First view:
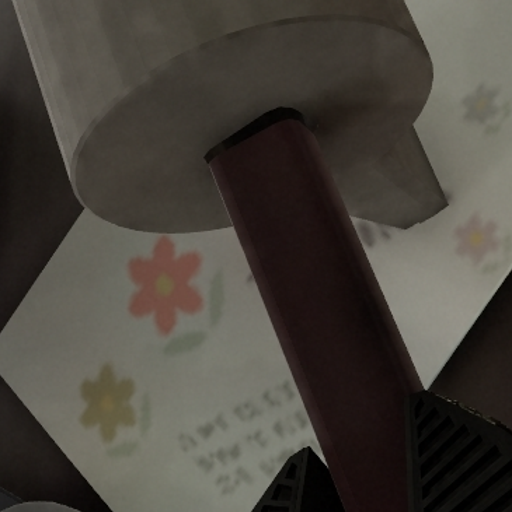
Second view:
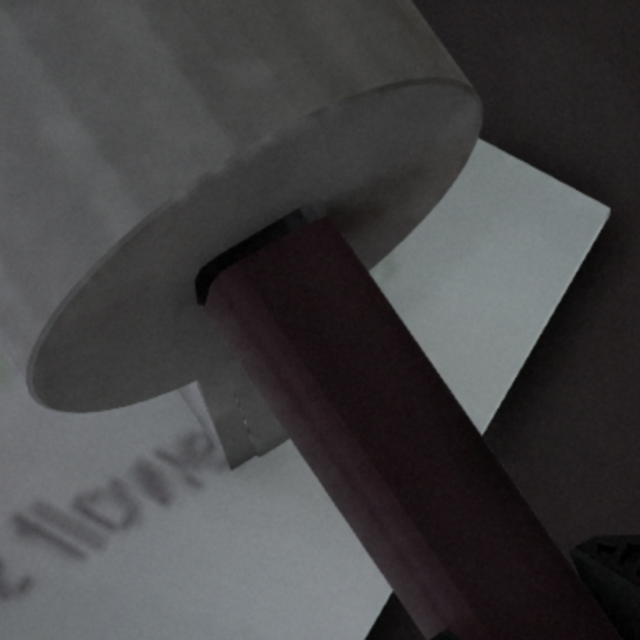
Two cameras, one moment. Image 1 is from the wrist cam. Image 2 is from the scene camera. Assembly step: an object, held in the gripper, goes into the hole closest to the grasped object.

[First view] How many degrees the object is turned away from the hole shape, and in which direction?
9° clockwise
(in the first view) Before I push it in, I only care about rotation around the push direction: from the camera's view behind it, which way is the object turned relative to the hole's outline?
Clockwise
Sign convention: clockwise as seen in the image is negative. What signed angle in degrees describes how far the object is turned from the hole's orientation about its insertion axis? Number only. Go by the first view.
-9
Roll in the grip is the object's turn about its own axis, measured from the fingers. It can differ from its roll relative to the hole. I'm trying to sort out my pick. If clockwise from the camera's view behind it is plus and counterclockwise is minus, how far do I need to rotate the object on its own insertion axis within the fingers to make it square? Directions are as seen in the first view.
-6°
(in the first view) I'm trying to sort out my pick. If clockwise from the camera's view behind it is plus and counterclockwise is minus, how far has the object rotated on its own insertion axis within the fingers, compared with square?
6°
